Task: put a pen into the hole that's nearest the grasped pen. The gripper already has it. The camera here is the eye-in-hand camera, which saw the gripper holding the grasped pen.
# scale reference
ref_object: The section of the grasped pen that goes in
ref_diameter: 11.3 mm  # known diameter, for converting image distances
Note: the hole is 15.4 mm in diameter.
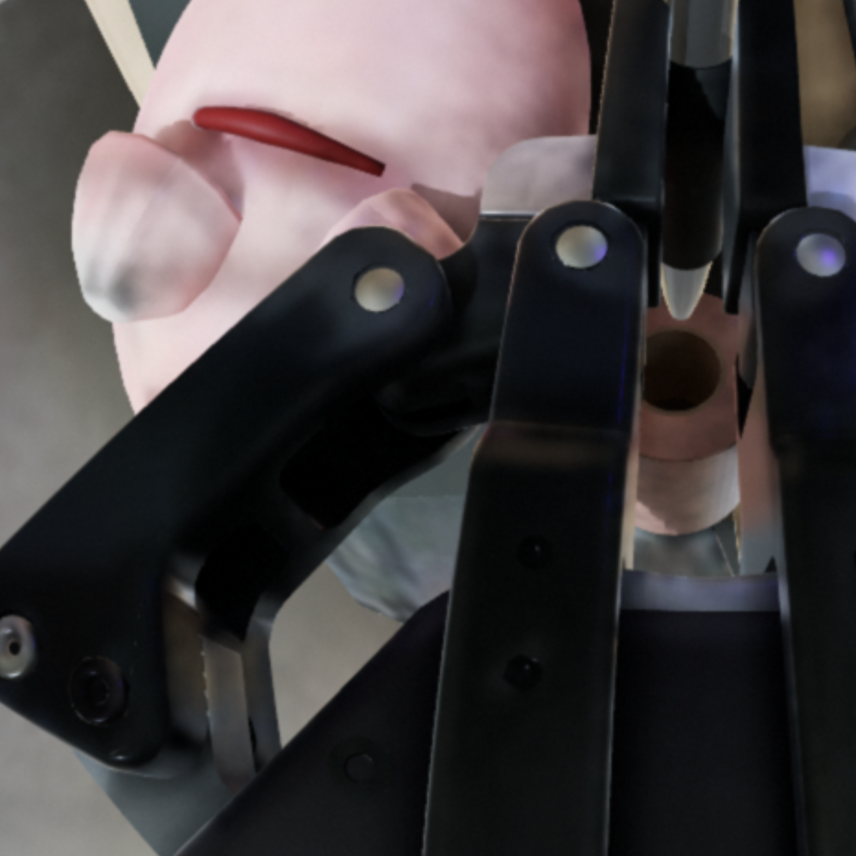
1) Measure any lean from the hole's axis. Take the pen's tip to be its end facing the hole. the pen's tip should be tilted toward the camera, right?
no

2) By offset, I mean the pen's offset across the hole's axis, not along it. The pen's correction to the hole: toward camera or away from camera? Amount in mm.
Toward camera, 9.6 mm.

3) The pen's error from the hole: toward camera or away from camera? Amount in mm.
Away from camera, 9.6 mm.

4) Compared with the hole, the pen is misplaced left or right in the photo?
Right
